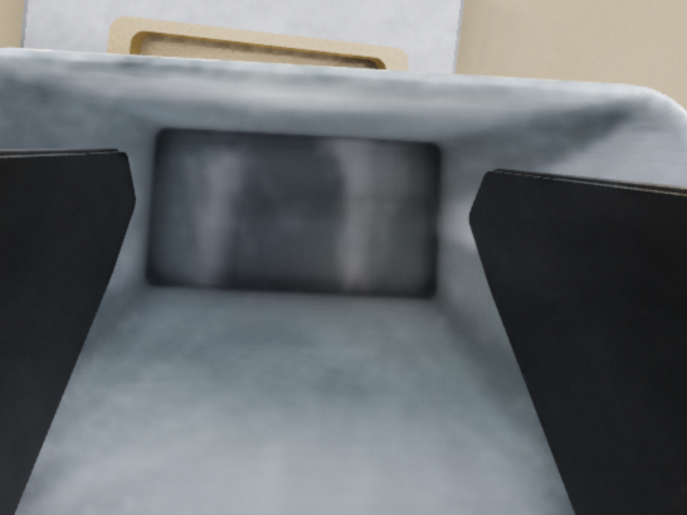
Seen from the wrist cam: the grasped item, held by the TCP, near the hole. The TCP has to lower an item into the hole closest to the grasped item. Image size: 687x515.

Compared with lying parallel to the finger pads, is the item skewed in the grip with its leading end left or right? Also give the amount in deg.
0°
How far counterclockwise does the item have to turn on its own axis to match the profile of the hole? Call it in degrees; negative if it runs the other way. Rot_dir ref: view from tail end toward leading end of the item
-3
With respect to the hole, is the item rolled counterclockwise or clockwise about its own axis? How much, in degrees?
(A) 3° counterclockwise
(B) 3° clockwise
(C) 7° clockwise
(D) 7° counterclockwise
A
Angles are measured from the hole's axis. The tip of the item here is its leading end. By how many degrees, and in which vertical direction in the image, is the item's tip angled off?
6° down
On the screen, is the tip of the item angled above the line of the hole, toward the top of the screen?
No
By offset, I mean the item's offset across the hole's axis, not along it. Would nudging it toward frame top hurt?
No
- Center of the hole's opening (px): (253, 116)
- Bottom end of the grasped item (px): (295, 212)
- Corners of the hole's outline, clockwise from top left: (131, 29), (387, 58), (371, 201), (117, 174)
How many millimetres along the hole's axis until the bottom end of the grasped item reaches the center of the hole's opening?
Can't tell exactly from nearly end-on: probably 24 to 42 mm. A side view would help.
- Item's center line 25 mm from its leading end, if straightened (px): (298, 237)
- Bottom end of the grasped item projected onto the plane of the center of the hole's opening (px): (292, 192)
